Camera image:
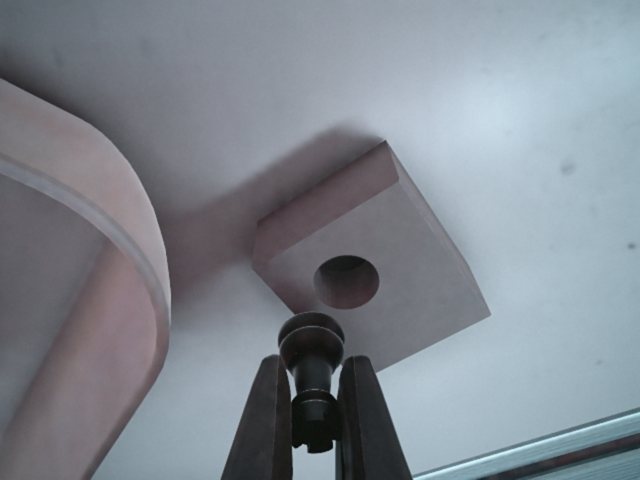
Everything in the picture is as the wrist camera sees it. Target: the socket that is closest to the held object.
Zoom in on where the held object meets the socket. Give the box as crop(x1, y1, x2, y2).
crop(180, 170, 490, 480)
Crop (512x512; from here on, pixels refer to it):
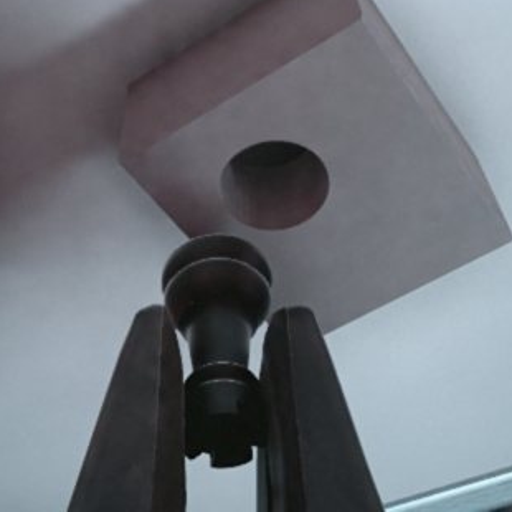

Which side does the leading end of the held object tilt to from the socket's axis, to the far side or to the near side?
Near side

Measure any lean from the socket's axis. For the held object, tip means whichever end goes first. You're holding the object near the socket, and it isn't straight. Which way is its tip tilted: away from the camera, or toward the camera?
toward

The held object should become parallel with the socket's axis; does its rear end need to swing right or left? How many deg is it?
1 degree left

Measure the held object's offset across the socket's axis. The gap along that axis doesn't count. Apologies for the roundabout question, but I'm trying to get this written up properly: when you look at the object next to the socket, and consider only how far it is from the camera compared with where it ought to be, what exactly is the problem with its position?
It's too far from the camera

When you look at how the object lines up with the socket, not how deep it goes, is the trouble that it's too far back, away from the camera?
Yes
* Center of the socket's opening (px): (274, 186)
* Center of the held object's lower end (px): (216, 273)
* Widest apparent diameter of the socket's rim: 111 px
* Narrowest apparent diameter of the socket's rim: 89 px
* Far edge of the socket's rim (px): (276, 230)
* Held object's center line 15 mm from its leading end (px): (220, 376)
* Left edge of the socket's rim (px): (218, 190)
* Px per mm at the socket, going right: 8.3
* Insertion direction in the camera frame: [-0.03, -0.52, 0.85]
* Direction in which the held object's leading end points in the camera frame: [-0.04, -0.56, 0.83]
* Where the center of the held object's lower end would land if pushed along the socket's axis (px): (215, 226)
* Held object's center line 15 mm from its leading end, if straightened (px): (218, 372)
